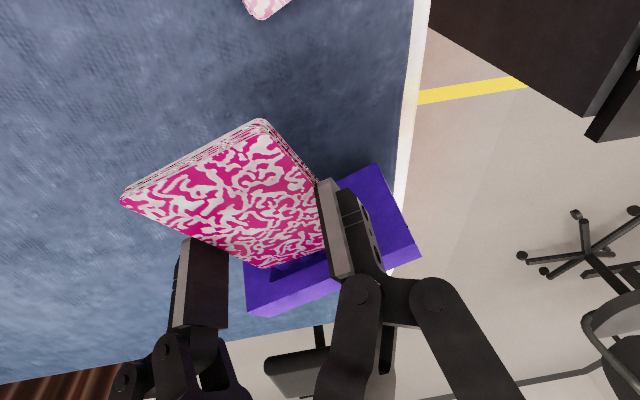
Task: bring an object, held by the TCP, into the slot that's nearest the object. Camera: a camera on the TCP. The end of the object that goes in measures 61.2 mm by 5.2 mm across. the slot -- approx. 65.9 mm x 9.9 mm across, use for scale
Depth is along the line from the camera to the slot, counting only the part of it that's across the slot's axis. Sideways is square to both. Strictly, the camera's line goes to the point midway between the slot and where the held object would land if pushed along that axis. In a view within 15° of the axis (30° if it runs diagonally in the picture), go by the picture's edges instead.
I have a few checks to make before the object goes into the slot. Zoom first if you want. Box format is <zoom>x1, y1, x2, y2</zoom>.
<zoom>80, 60, 360, 340</zoom>
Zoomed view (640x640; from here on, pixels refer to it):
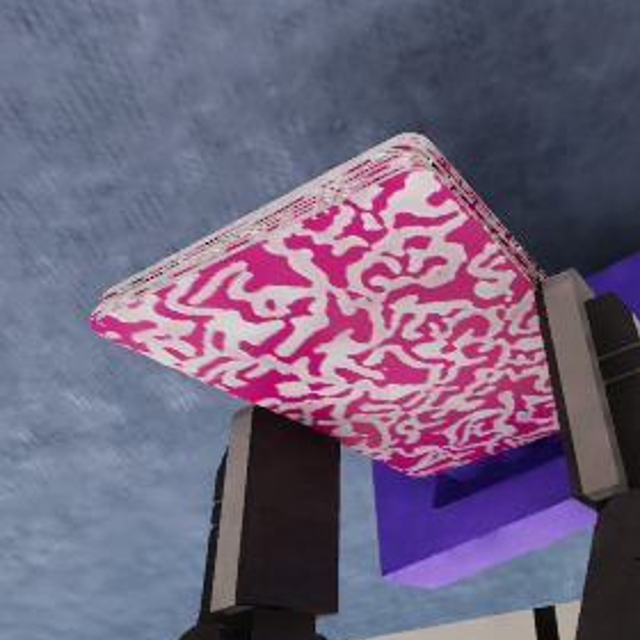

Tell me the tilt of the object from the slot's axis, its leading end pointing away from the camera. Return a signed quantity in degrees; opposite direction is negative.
1
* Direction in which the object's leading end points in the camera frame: [0.42, 0.44, 0.79]
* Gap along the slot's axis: 3.9 mm
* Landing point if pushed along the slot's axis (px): x=534, y=439
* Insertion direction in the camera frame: [0.43, 0.44, 0.79]
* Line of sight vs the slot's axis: 31°

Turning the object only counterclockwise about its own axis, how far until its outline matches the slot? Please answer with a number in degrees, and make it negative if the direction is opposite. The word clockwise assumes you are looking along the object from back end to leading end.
4
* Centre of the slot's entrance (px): x=543, y=444
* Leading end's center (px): x=527, y=434
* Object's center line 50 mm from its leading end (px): x=403, y=351
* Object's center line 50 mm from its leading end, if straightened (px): x=400, y=351

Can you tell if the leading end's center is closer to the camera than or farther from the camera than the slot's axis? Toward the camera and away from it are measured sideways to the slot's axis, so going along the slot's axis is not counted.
Farther

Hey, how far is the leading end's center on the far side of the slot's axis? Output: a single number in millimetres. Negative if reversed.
2.9
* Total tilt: 1°
